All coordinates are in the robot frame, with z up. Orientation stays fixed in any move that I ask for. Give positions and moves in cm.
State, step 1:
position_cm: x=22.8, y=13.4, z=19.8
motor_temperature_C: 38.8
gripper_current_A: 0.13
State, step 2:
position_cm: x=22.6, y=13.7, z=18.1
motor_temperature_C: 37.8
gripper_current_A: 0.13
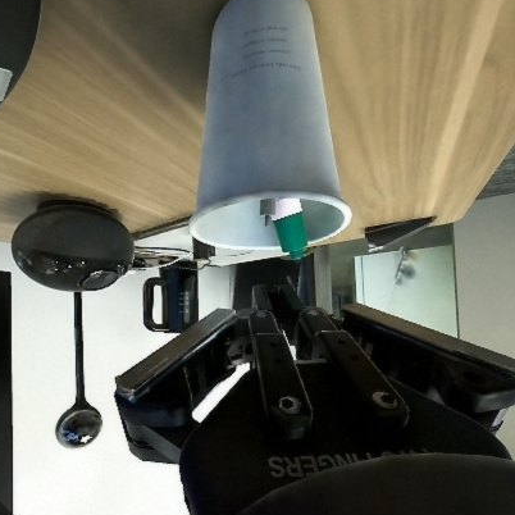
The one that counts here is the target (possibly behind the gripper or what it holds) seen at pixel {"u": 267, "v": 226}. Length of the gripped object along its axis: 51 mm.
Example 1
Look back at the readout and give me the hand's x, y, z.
x=22.6, y=13.7, z=18.1
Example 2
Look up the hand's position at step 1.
x=22.8, y=13.4, z=19.8
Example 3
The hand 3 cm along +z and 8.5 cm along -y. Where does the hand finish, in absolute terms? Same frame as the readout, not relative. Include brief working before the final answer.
Now at x=22.6, y=13.7, z=18.1
Move by x=0.0, y=-8.5, z=3.0
x: 22.6 + 0.0 = 22.6
y: 13.7 - 8.5 = 5.2
z: 18.1 + 3.0 = 21.1
Final answer: x=22.6, y=5.2, z=21.1
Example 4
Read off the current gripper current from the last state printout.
0.13 A
